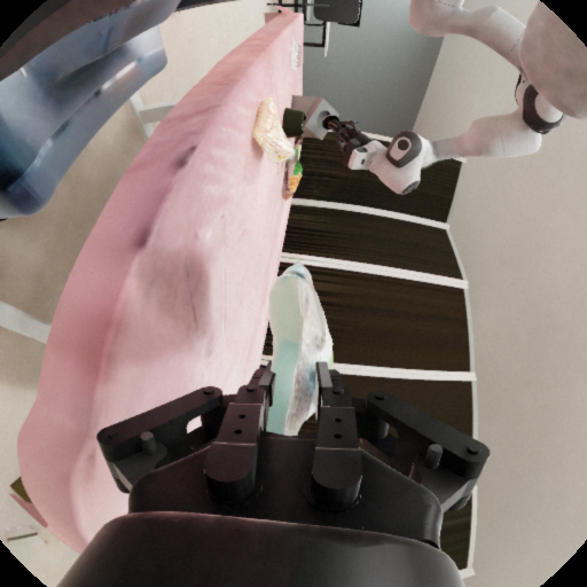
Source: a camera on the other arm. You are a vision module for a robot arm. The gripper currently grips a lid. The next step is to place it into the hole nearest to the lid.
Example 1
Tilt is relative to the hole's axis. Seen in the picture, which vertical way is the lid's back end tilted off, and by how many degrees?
Down, 21.6°
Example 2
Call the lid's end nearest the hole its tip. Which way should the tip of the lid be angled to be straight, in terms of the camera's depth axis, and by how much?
Toward the camera, 14.2°
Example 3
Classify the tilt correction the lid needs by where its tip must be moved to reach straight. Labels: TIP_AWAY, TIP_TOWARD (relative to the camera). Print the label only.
TIP_TOWARD
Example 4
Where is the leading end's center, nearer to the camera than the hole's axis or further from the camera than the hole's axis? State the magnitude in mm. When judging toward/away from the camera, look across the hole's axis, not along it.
Unclear from this view: somewhere between 5.0 mm nearer and 19.0 mm further. I'd look again from closer, or from another side.
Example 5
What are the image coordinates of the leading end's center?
(329, 120)
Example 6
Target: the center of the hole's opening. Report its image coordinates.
(323, 119)
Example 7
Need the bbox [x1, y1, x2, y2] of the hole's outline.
[316, 110, 330, 128]
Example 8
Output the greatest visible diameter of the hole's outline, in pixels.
18 px
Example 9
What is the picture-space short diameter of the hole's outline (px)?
13 px
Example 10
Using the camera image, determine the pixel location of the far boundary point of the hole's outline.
(330, 121)
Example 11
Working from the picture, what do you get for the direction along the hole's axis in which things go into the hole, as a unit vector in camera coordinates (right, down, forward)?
[-0.61, -0.63, 0.48]
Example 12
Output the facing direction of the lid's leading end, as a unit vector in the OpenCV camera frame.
[-0.28, -0.89, 0.35]
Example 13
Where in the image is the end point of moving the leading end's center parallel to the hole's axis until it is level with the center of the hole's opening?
(324, 119)
